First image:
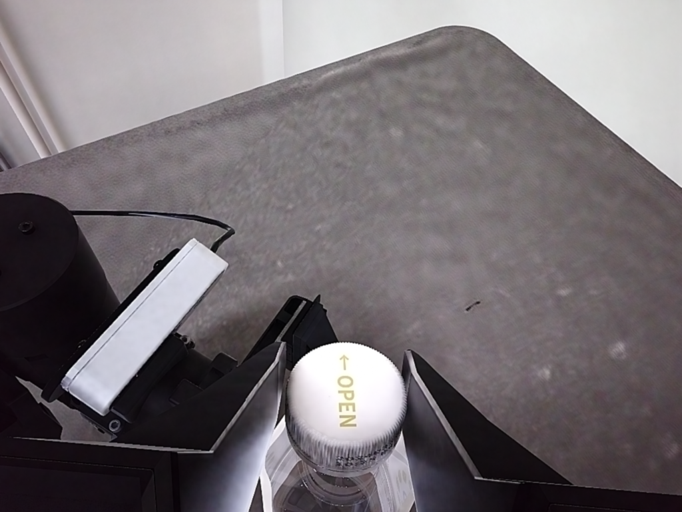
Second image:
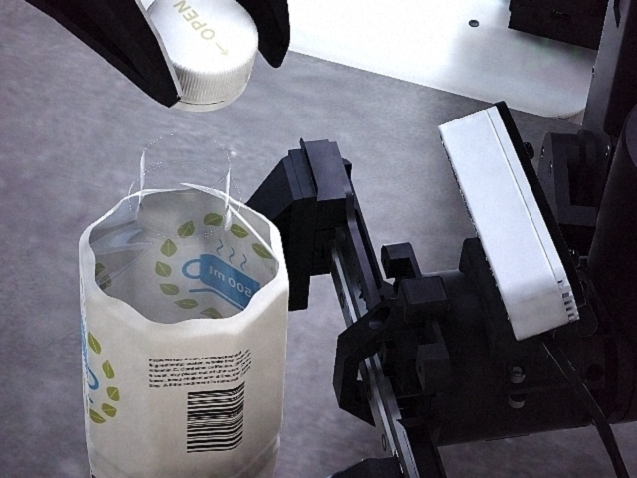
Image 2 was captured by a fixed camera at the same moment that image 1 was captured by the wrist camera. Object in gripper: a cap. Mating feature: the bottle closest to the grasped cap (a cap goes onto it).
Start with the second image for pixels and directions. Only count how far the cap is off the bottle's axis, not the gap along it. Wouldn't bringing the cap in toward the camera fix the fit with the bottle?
Yes

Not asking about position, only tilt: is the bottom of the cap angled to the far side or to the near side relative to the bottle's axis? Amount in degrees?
11.3° to the far side

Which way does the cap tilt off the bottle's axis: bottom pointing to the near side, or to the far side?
Far side

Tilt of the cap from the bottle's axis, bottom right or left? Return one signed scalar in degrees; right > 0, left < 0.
-7.8

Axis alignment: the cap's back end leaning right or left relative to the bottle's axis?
Right
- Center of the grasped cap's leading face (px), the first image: [343, 421]
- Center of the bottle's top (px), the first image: [345, 445]
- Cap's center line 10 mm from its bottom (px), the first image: [345, 400]
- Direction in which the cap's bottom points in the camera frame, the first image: [-0.07, 0.74, 0.67]
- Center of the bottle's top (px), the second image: [185, 162]
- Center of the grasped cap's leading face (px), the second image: [192, 66]
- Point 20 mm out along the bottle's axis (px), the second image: [187, 107]
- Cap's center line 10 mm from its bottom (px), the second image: [198, 42]
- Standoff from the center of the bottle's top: 32 mm
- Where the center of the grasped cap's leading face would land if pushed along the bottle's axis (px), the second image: [189, 156]
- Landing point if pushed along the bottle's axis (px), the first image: [337, 450]
